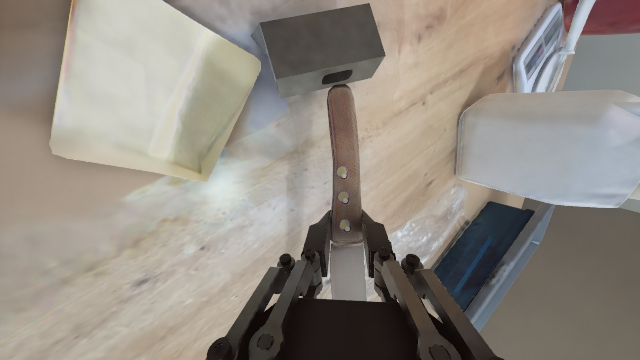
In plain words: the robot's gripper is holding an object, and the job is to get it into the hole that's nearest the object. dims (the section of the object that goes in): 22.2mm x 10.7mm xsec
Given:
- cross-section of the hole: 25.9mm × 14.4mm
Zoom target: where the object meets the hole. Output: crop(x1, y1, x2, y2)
crop(290, 30, 420, 160)
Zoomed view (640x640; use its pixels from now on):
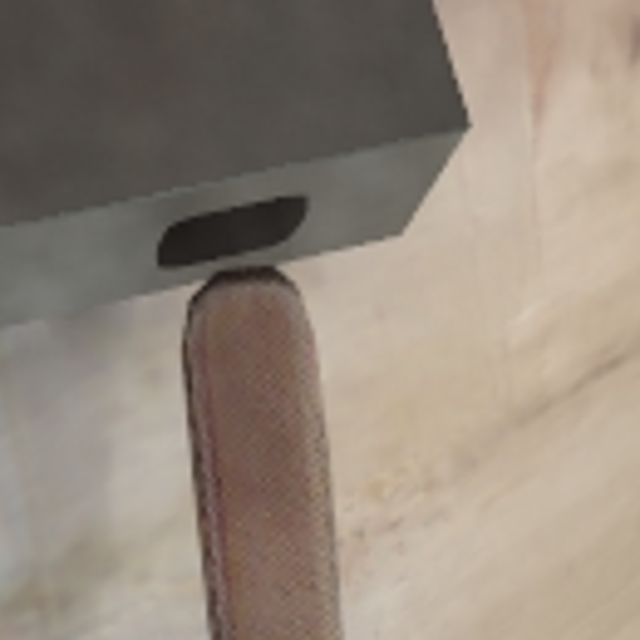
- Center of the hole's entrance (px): (231, 233)
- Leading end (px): (243, 277)
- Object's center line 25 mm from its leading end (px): (253, 431)
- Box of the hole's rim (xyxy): [156, 194, 308, 269]
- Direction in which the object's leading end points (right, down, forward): [-0.07, -1.00, -0.02]
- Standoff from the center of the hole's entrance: 9.1 mm
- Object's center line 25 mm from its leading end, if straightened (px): (287, 423)
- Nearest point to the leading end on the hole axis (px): (247, 285)
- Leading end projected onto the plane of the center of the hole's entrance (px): (227, 224)
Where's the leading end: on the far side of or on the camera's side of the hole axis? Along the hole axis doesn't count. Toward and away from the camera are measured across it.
Camera's side
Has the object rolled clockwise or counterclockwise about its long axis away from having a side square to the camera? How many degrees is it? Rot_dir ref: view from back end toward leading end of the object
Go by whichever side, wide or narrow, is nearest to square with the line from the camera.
5.4° clockwise
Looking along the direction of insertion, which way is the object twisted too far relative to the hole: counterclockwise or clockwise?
counterclockwise
